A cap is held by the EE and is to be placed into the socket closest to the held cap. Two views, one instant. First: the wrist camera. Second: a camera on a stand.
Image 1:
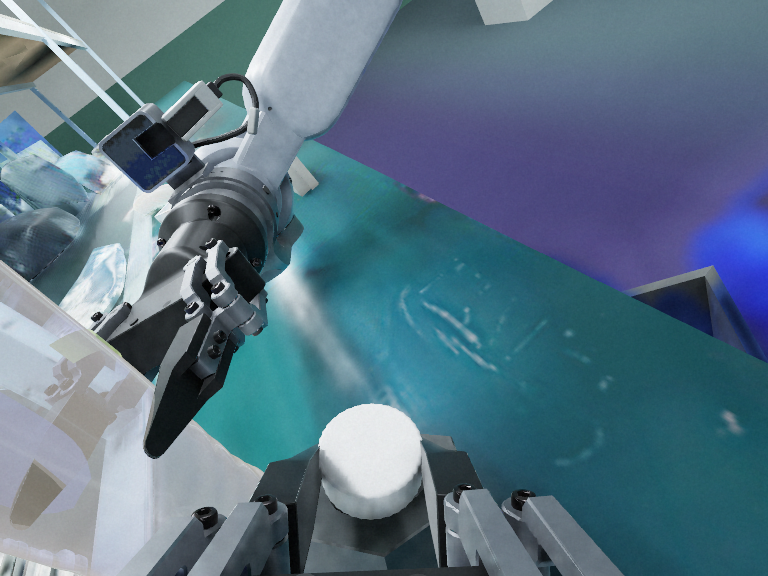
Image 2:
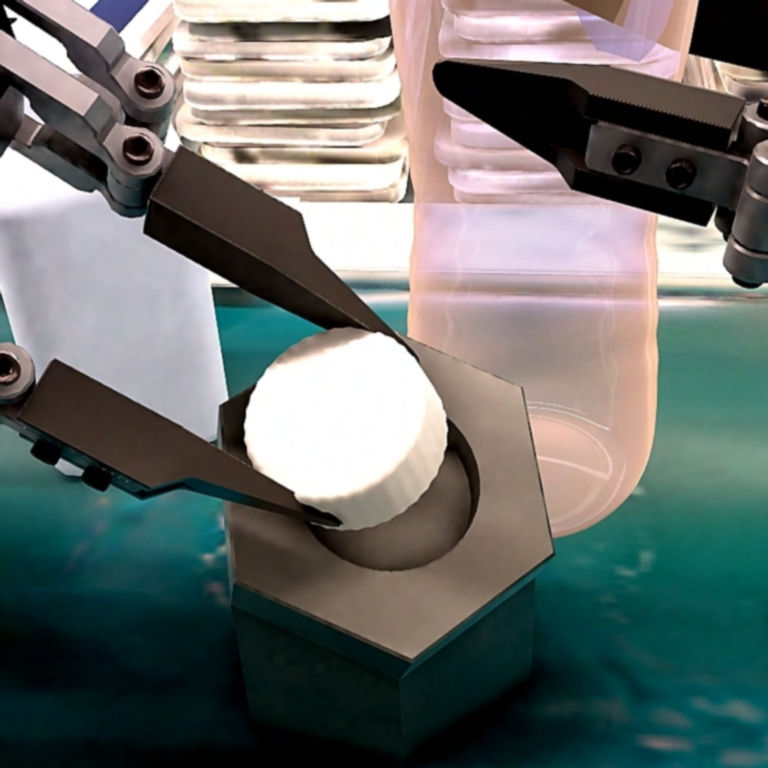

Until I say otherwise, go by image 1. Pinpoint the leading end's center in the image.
(372, 469)
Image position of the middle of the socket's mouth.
(377, 480)
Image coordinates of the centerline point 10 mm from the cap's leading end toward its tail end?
(370, 454)
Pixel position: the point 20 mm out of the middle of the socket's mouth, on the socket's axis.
(366, 434)
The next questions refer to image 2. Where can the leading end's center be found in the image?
(358, 442)
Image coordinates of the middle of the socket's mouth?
(386, 478)
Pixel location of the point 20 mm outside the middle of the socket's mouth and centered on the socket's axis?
(402, 441)
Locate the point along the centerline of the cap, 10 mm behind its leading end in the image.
(340, 421)
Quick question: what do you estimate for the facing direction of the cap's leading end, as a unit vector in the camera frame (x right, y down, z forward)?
[0.32, 0.45, 0.84]
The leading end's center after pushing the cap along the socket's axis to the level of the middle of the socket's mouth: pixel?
(352, 462)
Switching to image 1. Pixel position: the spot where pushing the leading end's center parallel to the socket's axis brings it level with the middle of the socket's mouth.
(378, 493)
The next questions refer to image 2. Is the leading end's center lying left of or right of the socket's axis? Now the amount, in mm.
8 mm left
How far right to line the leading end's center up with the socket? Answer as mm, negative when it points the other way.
8
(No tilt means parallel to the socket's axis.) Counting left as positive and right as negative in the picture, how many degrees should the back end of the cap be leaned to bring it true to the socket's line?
-26°
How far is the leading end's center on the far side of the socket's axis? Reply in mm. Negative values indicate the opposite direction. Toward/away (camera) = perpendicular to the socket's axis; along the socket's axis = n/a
1
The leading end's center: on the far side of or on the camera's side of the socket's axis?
far side
